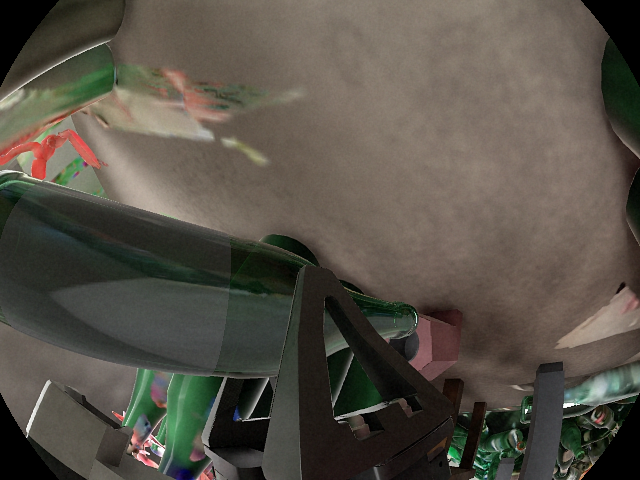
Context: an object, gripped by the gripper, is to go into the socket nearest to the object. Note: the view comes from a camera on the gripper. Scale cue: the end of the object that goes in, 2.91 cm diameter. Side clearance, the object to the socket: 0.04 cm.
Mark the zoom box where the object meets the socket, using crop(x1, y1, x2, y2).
crop(270, 240, 440, 410)
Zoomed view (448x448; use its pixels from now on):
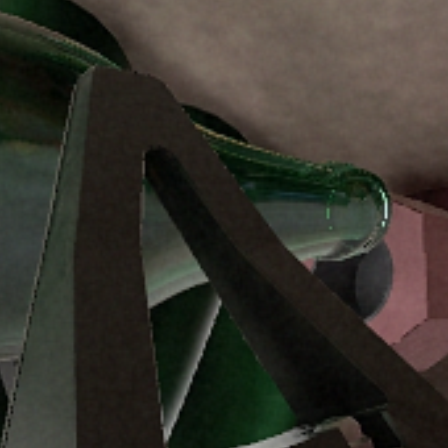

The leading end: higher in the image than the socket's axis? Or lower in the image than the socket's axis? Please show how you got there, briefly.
Leading end at (358, 211), socket at (349, 277)
Gap along the axis ≈ 3.6 mm
Pushed straight in, it lands at (365, 212)
Its miss has a component of 66.4 px up in the image
Scale that way ≈ 3.2 px/mm
Offset = 66.4 / 3.2 = 20.8 mm
=> higher

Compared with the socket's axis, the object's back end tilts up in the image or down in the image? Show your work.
Leading end at (358, 211)
50 mm back along its center line: (247, 209)
If it were straight, that would be at (242, 182)
The difference has a component of 25.3 px down in the image
At about 3.91 px/mm, that's 25.3 / 3.91 = 6.5 mm
Its back end leans asin(6.5 / 50) = 7° that way, so its leading end points up in the image
=> down

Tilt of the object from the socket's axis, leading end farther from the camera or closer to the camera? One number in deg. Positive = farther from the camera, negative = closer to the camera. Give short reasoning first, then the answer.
If it were straight, the object would be seen about 38° from end-on
It's seen about 34° from end-on
Its back end leans 38 - 34 = 4° closer to the camera, so its leading end points farther from the camera
=> 4

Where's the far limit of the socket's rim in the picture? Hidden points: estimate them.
(314, 269)

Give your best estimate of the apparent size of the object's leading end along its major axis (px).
84 px

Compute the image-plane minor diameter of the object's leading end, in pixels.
69 px

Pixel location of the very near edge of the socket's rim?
(388, 285)

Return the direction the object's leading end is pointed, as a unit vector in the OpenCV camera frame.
[0.80, 0.24, 0.55]

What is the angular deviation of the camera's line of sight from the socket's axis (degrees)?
37°

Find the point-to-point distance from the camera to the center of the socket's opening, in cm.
20.7 cm

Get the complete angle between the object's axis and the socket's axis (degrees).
9°
